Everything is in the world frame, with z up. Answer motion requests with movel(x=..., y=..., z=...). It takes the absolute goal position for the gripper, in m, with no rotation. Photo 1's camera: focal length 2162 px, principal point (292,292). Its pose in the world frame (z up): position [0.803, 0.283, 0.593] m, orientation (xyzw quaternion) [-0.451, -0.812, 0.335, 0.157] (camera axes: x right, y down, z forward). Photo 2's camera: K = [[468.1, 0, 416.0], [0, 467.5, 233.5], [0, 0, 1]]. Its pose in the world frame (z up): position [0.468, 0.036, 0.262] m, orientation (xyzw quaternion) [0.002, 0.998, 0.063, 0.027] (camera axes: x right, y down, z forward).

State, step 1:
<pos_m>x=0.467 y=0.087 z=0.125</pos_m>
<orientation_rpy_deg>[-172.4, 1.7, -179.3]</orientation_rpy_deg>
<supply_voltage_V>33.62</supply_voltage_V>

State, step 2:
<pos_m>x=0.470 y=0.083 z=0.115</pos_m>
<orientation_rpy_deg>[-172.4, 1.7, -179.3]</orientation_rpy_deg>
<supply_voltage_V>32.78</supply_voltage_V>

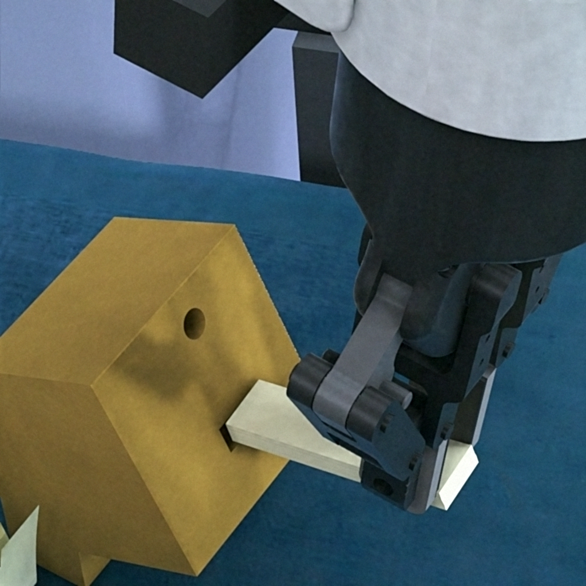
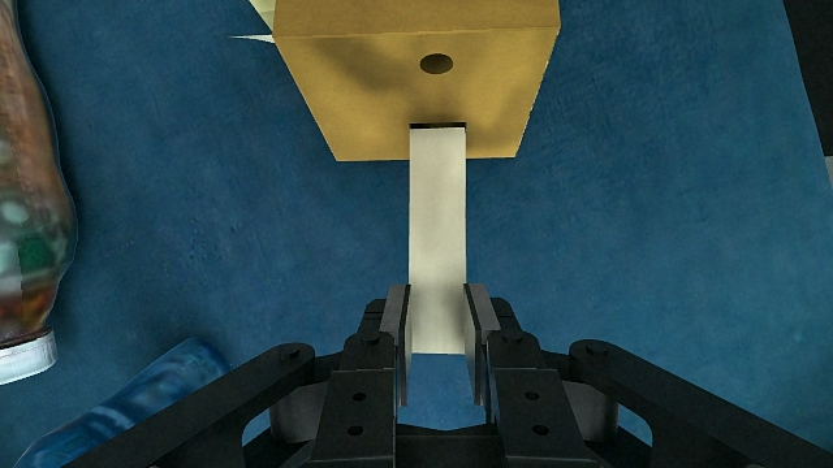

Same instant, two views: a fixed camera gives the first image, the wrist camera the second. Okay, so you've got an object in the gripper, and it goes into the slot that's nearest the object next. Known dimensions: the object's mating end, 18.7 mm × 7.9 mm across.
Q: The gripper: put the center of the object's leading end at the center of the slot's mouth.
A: movel(x=0.470, y=0.082, z=0.110)
